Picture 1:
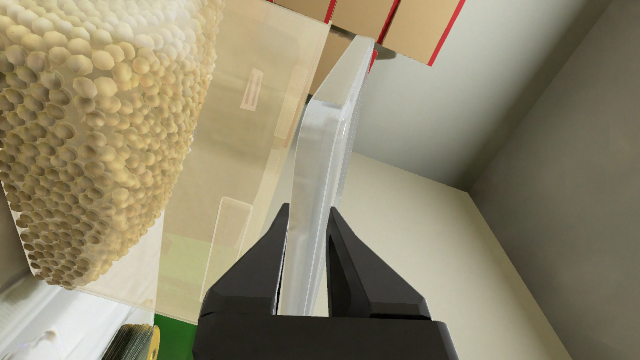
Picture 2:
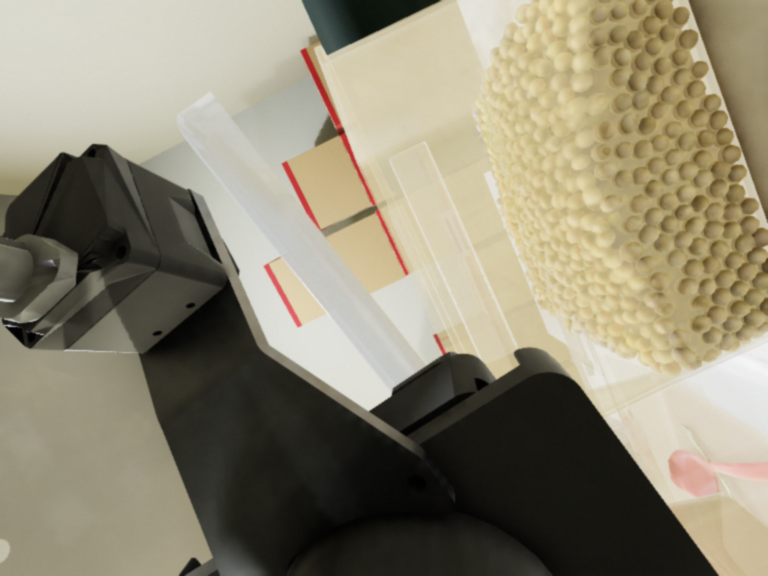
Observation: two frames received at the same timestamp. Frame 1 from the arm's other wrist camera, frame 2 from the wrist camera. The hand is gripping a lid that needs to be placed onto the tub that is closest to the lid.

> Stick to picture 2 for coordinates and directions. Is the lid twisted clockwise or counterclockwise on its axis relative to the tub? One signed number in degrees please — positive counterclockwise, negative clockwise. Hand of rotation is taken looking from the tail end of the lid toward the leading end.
-1
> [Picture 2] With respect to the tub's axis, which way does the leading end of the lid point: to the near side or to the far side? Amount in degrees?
far side, 6 degrees
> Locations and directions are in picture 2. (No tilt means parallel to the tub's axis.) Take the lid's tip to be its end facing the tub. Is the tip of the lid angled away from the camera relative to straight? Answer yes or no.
yes
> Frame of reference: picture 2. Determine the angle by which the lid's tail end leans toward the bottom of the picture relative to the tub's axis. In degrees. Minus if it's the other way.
13
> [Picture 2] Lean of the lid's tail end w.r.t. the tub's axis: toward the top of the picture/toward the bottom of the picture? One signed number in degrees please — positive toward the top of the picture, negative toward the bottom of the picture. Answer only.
-13
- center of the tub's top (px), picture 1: (285, 159)
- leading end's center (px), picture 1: (322, 175)
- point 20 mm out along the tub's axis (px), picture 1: (305, 166)
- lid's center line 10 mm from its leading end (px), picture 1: (333, 178)
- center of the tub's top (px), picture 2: (406, 261)
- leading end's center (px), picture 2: (359, 281)
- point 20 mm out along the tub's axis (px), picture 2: (382, 273)
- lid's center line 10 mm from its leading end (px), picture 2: (348, 289)
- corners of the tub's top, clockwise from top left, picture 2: (305, 24), (523, 494), (441, 344), (356, 164)
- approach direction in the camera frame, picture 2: [0.90, -0.43, -0.06]
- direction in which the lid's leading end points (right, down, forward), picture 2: [0.78, -0.62, 0.04]
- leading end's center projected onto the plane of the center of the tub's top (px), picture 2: (405, 259)
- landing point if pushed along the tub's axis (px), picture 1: (284, 162)
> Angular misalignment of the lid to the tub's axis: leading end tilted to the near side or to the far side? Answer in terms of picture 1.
far side
